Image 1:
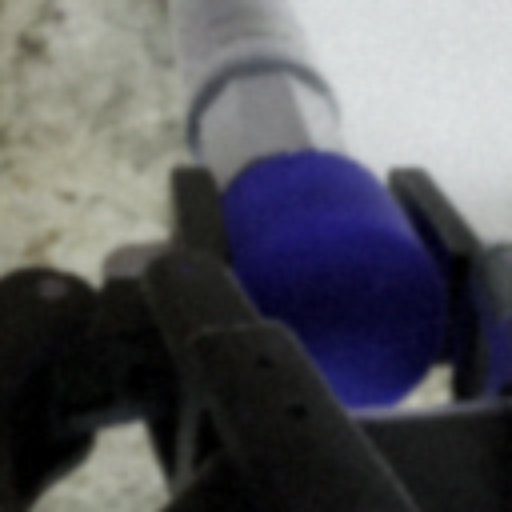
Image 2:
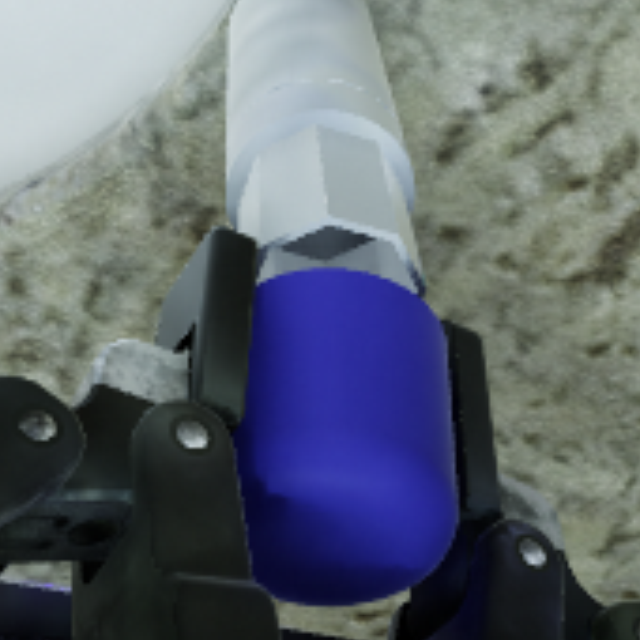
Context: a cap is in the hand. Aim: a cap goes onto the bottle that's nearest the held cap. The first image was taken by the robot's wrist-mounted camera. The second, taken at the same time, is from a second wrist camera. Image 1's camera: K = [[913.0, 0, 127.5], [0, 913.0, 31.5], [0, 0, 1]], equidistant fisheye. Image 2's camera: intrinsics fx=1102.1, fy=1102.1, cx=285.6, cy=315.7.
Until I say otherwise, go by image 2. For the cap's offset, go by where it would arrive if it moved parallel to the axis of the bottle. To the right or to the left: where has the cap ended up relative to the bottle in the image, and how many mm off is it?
To the left, 1.7 mm

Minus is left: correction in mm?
1.7 mm

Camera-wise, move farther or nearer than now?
Nearer

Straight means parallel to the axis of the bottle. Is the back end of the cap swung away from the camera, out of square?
Yes

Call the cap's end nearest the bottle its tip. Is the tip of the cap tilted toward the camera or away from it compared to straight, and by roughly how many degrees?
Toward the camera, 10°

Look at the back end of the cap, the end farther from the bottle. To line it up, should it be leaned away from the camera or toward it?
Toward it

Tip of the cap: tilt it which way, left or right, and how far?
5° to the left
